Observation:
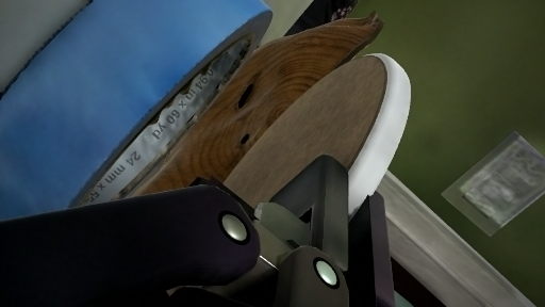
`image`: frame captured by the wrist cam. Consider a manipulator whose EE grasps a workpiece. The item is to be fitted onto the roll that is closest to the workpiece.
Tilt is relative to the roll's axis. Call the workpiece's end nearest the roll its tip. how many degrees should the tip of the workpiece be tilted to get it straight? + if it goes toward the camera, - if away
-11°
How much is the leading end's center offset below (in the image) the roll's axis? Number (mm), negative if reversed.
-9.7
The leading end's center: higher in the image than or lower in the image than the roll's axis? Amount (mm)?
Higher, 9.7 mm
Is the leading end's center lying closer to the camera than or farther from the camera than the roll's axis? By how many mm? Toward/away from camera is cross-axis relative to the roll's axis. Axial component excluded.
Can't tell exactly from this view: somewhere between 3.0 mm farther and 15.0 mm farther. A closer look or another angle would help.
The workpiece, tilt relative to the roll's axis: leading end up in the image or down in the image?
Down
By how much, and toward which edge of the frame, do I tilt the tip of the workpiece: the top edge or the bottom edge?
4° toward the top edge
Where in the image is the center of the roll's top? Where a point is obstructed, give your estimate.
[163, 137]
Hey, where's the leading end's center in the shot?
[264, 184]
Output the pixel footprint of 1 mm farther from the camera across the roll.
0.4
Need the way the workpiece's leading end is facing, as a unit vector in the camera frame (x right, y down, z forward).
[-0.75, -0.61, -0.24]
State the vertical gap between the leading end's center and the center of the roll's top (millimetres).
31.0 mm
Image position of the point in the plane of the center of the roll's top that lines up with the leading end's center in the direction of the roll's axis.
[187, 114]
